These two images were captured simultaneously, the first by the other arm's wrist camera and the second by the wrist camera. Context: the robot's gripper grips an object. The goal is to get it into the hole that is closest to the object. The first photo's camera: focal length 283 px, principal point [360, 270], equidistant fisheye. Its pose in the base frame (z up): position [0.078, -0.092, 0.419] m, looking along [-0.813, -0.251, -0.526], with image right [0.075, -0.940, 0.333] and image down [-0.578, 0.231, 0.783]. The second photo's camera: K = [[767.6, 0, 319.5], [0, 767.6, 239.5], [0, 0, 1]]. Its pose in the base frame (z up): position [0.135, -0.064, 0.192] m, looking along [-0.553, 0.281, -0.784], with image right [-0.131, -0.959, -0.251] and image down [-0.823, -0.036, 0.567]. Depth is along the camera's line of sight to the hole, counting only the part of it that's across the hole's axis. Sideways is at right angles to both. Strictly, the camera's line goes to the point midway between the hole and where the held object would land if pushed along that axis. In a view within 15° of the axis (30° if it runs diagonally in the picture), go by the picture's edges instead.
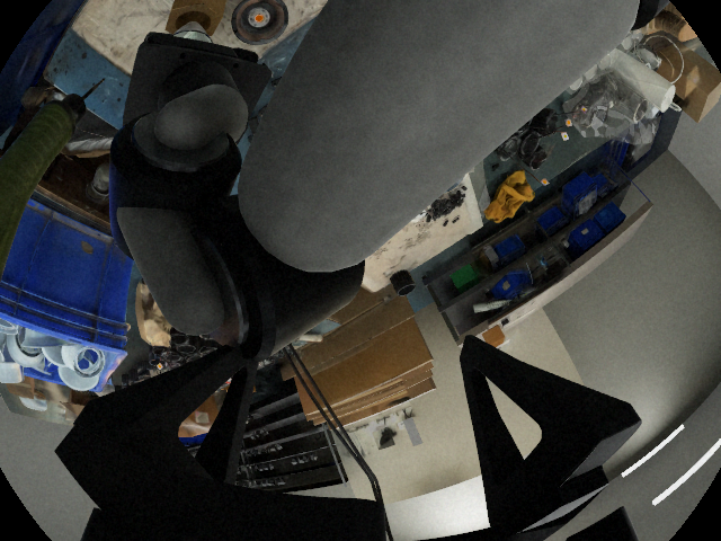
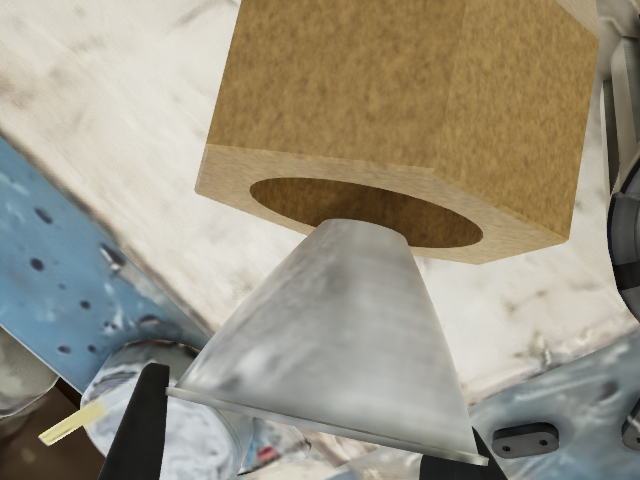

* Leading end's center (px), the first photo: [192, 25]
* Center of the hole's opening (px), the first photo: [192, 23]
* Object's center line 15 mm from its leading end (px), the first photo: [190, 35]
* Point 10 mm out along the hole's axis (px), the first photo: [191, 30]
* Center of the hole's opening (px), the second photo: [364, 216]
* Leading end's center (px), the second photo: [363, 232]
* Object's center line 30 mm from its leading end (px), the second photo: [324, 421]
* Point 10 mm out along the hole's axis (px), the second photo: [351, 278]
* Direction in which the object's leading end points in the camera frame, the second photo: [0.21, -0.95, 0.21]
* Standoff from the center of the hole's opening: 2.2 mm
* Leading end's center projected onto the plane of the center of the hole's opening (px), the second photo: [366, 219]
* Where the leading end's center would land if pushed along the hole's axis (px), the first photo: [193, 24]

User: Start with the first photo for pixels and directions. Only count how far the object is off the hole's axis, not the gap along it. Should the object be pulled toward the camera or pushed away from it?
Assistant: pulled

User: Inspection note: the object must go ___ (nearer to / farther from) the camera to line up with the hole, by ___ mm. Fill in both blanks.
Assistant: Nearer to, 1.6 mm

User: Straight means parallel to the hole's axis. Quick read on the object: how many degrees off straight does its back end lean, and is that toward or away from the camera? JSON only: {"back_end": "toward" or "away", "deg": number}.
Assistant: {"back_end": "toward", "deg": 2}

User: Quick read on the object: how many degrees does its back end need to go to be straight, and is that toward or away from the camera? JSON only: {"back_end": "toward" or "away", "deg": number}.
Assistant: {"back_end": "away", "deg": 2}

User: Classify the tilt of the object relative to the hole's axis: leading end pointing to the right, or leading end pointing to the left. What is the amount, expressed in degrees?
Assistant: 0 degrees

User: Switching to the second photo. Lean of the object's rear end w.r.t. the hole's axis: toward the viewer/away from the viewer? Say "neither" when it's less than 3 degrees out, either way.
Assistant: neither

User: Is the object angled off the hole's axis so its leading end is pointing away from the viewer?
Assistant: Yes

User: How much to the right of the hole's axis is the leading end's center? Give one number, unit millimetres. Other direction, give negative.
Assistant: 0.4
